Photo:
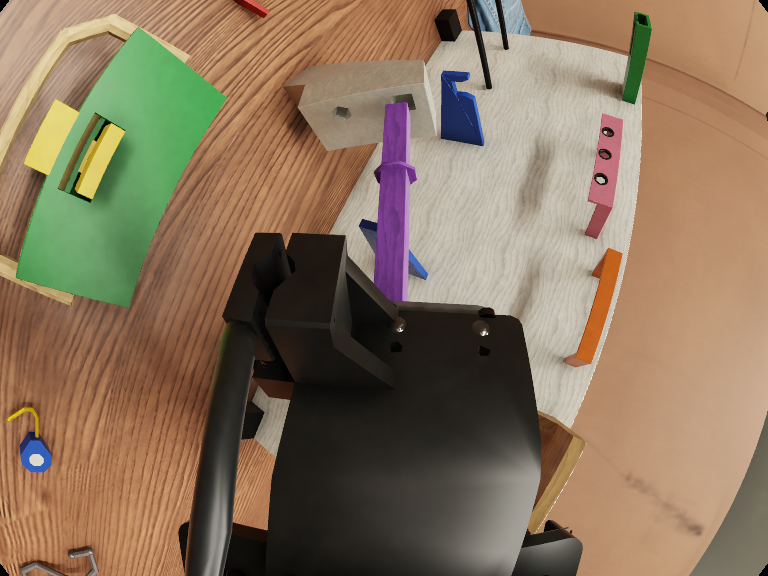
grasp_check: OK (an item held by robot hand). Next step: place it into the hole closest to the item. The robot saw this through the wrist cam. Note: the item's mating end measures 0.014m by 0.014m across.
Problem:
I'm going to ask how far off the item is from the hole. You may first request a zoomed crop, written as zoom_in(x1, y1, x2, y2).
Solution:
zoom_in(360, 60, 460, 160)
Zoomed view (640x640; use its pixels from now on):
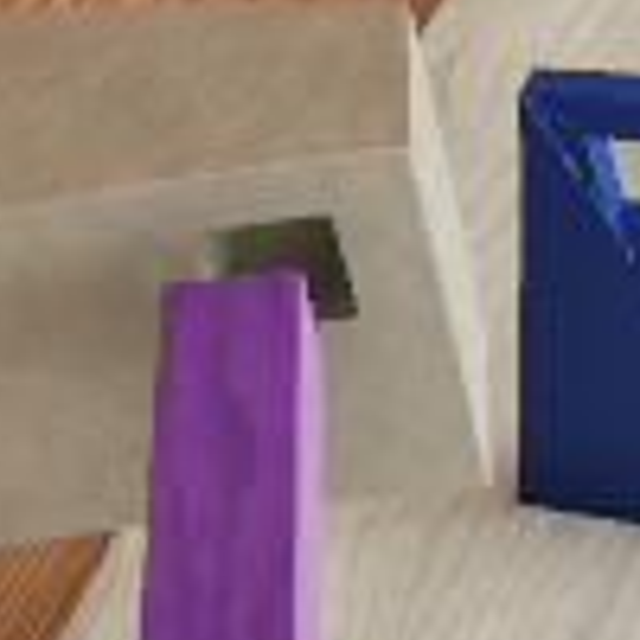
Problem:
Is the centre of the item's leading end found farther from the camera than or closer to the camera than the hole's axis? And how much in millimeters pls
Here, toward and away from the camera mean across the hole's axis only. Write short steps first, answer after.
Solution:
Leading end at [244, 323], hole at [274, 275]
Gap along the axis ≈ 8.3 mm
Pushed straight in, it lands at [247, 272]
Its miss has a component of 1.8 px closer to the camera
Scale that way ≈ 6.85 px/mm
Offset = 1.8 / 6.85 = 0.3 mm
Answer: 0.3 mm closer
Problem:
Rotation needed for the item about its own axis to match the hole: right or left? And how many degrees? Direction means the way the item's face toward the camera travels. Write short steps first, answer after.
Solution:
Across its leading end, its midline runs from [177, 331] to [312, 315]
Matched to the hole, that would run from [178, 333] to [311, 313]
So it's rolled about 3° right
Answer: 3 deg left
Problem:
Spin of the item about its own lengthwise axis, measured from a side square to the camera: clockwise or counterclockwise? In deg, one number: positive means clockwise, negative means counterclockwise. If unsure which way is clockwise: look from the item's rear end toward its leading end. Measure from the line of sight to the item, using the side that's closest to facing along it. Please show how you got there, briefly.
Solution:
Across its leading end, its midline runs from [177, 331] to [312, 315]
Square to the camera, that would run from [175, 320] to [313, 326]
So it's rolled about 12° counterclockwise
Answer: -12
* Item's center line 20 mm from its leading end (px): [239, 456]
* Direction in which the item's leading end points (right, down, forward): [0.05, -0.96, 0.29]
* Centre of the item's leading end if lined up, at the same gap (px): [272, 326]
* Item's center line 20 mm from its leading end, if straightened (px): [235, 457]
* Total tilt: 1 deg
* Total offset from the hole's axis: 2.9 mm
